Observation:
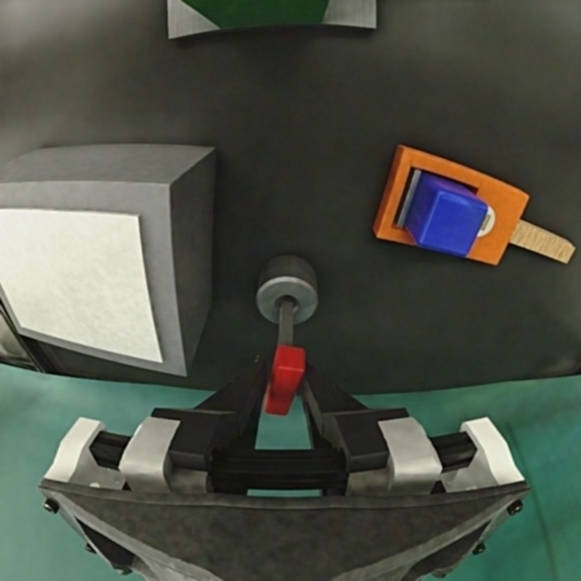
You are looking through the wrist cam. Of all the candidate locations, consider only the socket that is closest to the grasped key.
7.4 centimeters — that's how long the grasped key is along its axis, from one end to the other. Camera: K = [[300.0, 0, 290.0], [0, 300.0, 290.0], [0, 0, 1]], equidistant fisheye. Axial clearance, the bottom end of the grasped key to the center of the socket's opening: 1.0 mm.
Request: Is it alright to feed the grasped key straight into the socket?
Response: Yes. It's lined up and straight, so push it straight in.

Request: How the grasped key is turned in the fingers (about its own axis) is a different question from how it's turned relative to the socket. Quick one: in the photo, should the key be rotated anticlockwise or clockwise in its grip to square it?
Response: It should be rotated anticlockwise in its grip.

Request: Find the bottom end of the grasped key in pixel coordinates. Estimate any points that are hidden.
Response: (287, 305)

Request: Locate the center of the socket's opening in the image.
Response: (286, 304)

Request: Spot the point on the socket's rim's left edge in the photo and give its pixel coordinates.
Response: (275, 303)

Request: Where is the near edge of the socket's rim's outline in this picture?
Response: (287, 295)

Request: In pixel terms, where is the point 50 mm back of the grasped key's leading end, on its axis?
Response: (284, 360)

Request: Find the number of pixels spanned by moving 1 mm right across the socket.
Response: 1.4

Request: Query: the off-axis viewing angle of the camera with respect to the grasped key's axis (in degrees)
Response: 40 deg

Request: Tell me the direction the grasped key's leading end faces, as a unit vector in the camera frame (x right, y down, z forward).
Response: [0.02, -0.60, 0.80]

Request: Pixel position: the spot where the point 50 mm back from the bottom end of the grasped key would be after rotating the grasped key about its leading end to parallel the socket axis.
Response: (284, 361)
